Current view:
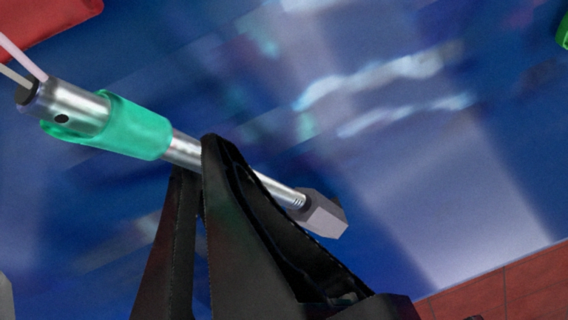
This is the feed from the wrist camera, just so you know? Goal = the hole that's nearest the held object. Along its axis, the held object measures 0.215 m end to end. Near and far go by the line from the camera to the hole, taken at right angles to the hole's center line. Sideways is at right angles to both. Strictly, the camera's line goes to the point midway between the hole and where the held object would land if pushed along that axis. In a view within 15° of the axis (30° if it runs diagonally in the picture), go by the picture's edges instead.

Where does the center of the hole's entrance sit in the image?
(300,204)
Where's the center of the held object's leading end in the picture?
(297,201)
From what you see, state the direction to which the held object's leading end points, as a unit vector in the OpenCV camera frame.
[0.48, 0.27, 0.83]
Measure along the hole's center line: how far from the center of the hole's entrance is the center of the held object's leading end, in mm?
7 mm
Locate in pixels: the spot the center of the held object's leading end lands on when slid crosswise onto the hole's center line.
(294,200)
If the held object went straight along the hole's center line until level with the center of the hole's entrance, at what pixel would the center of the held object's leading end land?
(303,204)
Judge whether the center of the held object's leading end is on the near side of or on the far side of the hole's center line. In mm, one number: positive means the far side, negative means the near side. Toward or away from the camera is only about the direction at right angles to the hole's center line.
-2
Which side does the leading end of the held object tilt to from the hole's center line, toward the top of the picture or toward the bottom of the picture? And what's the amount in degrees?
up, 4.3 deg
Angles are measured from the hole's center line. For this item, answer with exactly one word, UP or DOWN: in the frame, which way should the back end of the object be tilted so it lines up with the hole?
UP
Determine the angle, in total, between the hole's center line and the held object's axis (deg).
4.5 deg
